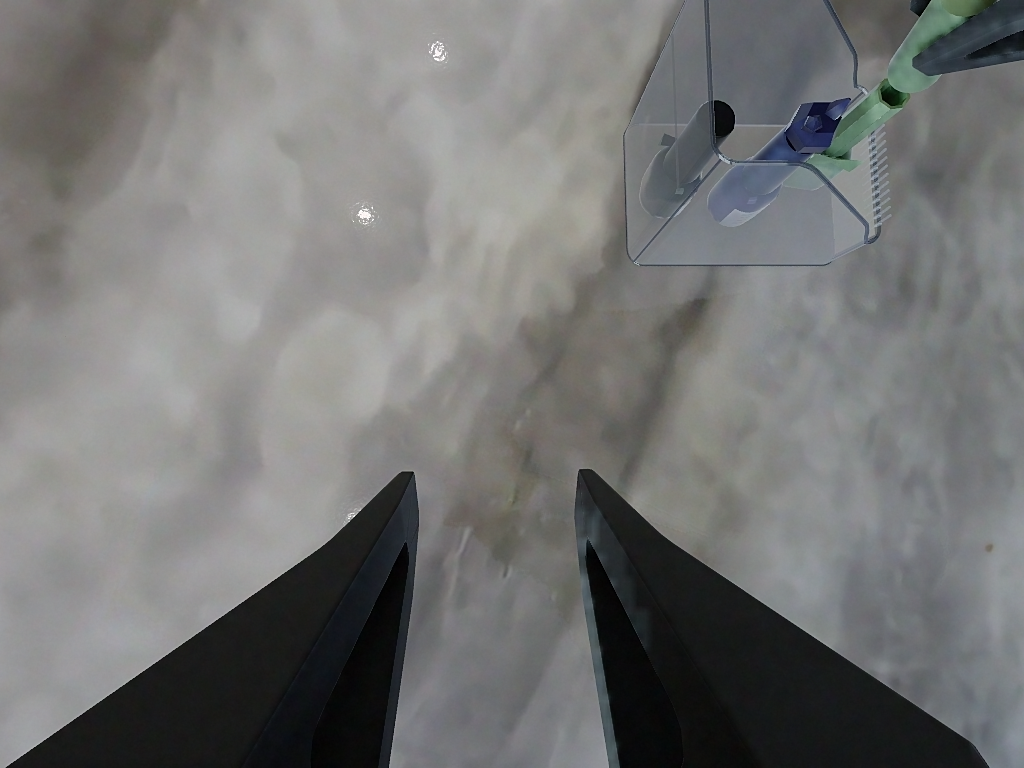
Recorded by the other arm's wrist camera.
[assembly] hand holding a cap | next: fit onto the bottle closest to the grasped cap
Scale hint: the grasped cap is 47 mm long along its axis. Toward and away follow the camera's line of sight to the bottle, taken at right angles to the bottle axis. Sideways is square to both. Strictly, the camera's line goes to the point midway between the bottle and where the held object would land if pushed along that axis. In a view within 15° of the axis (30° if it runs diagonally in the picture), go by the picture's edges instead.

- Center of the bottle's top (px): (893, 93)
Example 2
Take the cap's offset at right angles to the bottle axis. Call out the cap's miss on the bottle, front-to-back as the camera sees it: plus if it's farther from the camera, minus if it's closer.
-1.1 mm
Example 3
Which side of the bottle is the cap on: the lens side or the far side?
the lens side
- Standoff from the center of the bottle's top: 14.8 mm
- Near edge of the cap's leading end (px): (893, 88)
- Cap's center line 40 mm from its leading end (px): (959, 5)
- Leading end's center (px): (914, 69)
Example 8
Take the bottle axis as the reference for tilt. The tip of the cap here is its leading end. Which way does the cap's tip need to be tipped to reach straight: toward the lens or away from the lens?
Toward the lens, by 17.9°.
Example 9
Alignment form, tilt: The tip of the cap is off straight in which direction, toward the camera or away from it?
The tip is off straight by 17.9° away from the camera.
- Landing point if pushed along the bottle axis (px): (888, 90)
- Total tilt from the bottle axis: 20.4°
